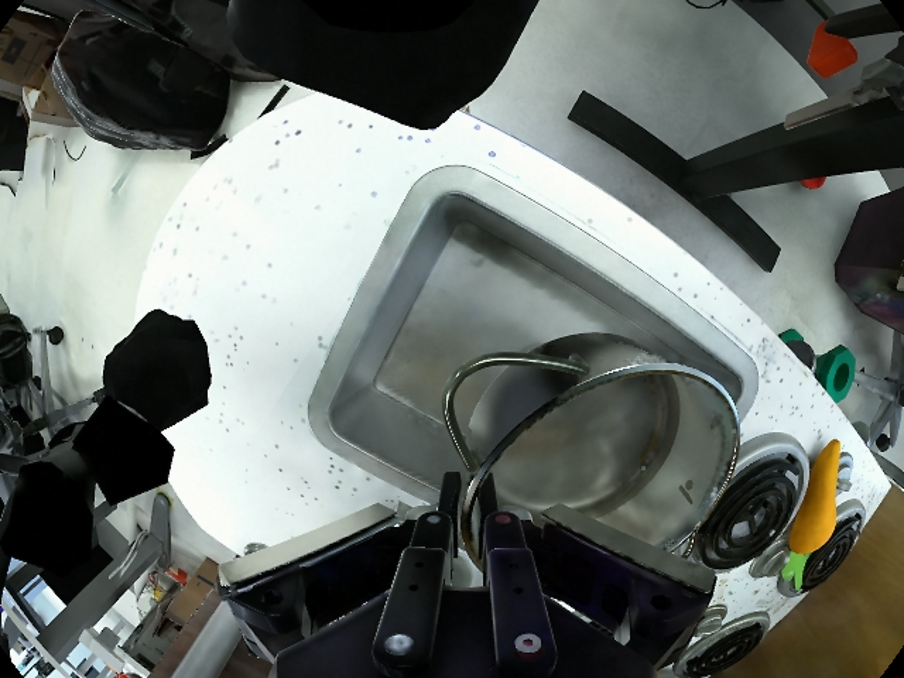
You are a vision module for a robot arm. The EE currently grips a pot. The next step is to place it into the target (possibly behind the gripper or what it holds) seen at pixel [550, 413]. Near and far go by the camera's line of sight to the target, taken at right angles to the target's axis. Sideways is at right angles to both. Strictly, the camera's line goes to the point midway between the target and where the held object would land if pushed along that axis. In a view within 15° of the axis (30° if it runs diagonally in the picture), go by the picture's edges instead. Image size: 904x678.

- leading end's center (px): (573, 431)
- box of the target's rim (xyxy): [320, 183, 748, 561]
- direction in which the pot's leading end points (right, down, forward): [-0.04, -0.32, 0.95]
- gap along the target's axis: 13.7 mm
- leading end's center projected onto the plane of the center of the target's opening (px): (568, 420)
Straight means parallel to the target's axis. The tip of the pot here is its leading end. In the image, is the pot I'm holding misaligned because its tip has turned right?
No
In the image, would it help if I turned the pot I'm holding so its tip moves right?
Yes
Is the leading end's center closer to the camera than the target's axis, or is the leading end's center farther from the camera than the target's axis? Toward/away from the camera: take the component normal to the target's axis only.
farther
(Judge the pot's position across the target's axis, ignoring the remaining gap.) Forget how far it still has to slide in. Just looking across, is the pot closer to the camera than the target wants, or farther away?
farther away
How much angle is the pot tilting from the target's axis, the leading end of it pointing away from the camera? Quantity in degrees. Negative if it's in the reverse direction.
-9
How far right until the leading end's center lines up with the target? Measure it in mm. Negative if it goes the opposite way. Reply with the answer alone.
-7.6
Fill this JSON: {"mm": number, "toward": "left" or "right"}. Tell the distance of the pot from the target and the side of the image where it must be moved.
{"mm": 7.6, "toward": "left"}
